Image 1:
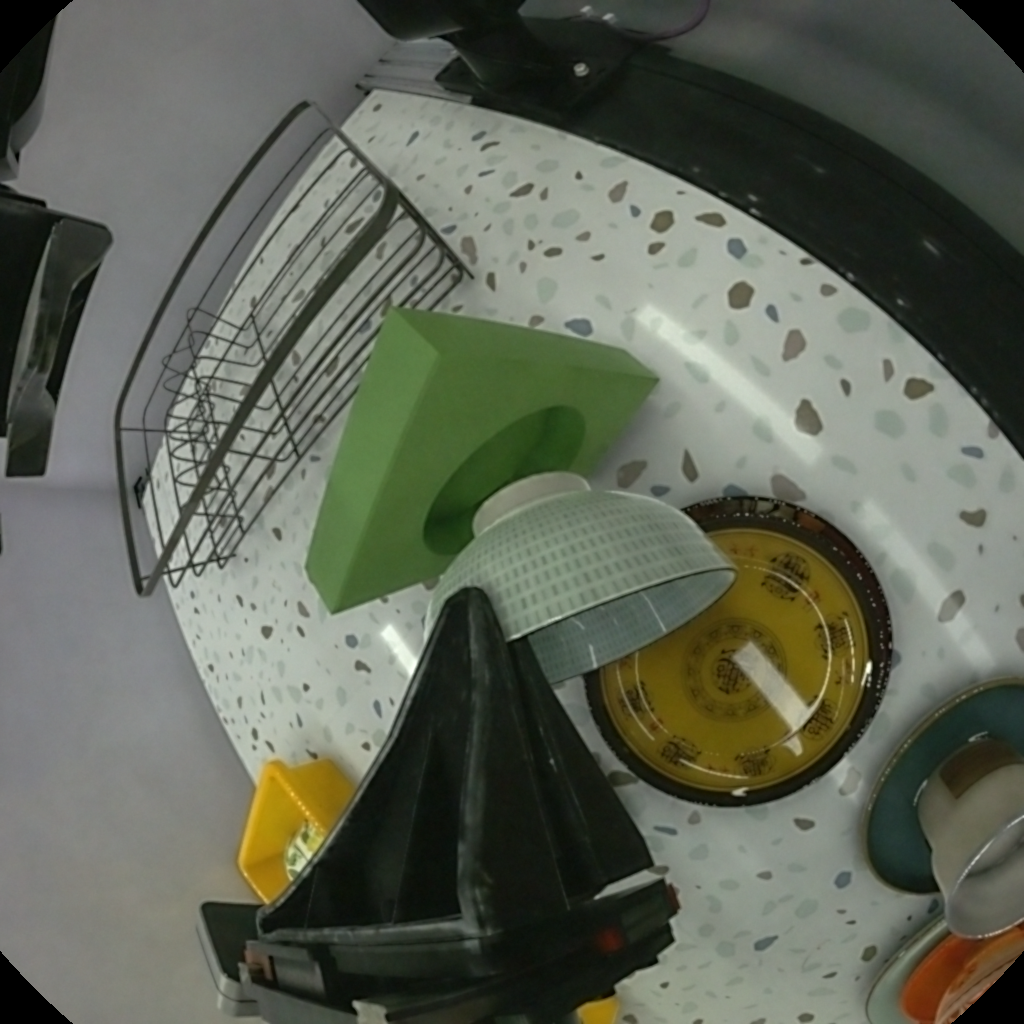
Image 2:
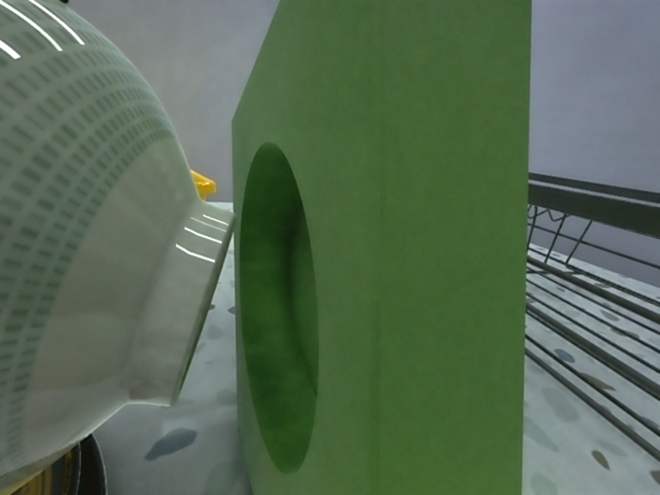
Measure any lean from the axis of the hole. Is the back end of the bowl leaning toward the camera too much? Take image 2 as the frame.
No
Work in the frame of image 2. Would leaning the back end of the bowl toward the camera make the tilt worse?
No
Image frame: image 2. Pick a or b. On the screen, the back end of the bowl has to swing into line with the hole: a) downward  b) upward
a
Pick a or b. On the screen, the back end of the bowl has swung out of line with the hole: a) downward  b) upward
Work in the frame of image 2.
b
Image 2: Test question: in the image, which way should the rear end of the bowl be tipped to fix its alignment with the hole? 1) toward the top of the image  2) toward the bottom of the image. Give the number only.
2
